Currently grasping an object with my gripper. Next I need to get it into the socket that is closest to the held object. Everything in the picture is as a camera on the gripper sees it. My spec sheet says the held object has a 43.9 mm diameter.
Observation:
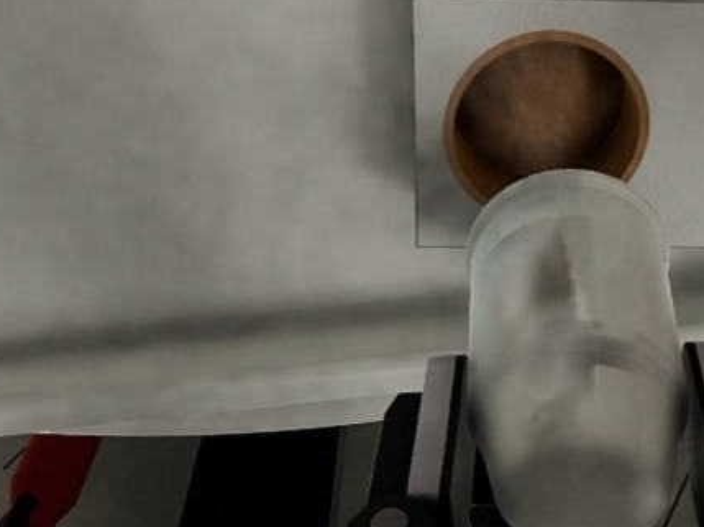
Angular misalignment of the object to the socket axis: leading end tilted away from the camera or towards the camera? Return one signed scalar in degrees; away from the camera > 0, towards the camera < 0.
-0.7
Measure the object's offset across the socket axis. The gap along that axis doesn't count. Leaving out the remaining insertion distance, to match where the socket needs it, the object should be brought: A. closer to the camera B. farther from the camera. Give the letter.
A
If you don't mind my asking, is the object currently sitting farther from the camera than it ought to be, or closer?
farther
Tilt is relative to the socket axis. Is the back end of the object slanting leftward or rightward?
It slants leftward.
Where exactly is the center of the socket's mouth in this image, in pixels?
(547, 133)
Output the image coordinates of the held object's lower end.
(566, 256)
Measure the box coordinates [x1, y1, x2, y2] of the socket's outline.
[452, 40, 639, 215]
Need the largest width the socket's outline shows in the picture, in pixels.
188
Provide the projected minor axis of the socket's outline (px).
172
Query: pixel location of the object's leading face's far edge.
(585, 333)
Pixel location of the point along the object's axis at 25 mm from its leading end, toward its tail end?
(571, 327)
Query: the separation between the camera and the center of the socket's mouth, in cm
22.9 cm
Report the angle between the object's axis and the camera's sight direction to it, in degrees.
33.9
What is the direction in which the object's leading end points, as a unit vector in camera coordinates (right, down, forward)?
[-0.01, -0.62, 0.78]
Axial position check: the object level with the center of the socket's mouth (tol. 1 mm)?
No
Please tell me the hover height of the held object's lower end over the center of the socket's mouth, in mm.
34
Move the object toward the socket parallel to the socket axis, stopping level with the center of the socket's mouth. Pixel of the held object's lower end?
(550, 183)
